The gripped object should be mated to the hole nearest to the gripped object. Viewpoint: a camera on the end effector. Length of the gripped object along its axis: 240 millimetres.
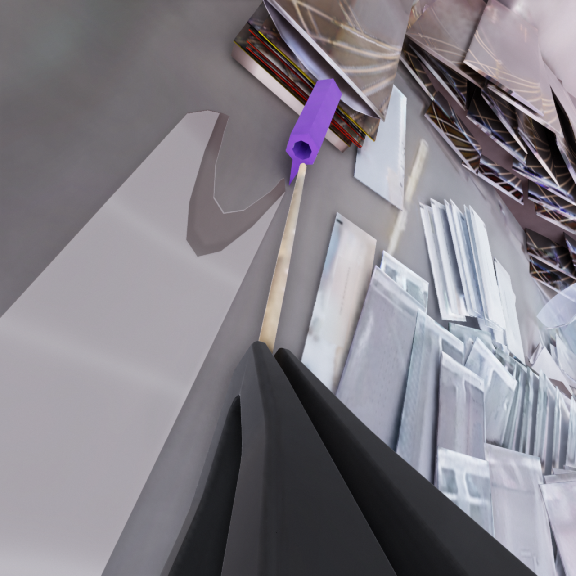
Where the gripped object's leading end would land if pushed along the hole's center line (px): (305, 160)

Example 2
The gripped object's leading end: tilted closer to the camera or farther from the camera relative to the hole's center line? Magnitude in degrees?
3° farther

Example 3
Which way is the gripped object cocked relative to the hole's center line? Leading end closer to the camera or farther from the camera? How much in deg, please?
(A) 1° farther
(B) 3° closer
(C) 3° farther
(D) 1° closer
C

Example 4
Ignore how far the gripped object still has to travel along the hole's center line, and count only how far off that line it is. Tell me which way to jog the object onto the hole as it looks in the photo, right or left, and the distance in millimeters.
Left, 3 millimeters

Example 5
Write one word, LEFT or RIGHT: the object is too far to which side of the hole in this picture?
RIGHT
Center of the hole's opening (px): (301, 150)

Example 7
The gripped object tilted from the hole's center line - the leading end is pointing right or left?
Left

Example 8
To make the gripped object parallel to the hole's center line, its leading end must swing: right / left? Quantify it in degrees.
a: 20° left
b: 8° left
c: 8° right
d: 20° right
c
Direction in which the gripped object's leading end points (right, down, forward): [0.17, -0.90, 0.41]
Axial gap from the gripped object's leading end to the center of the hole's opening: 3 mm
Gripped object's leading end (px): (303, 164)

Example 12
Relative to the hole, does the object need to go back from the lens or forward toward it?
Forward toward the lens, 4 mm.

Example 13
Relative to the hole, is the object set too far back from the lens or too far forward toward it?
Too far back from the lens, 4 mm.
